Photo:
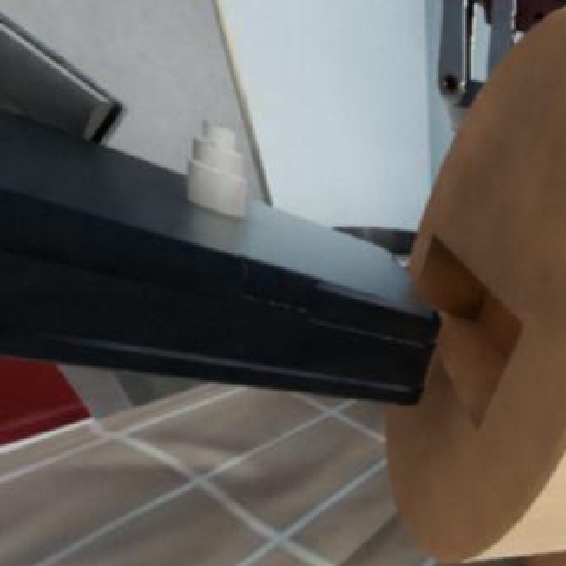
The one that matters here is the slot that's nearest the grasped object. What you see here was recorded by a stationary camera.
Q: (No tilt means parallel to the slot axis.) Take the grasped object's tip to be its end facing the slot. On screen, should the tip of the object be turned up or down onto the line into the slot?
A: down
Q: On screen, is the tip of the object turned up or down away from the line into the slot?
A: up
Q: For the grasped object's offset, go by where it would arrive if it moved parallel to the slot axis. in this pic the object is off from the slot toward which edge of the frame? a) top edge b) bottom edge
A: b
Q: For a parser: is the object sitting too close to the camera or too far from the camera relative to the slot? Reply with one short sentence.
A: It is too far from the camera.
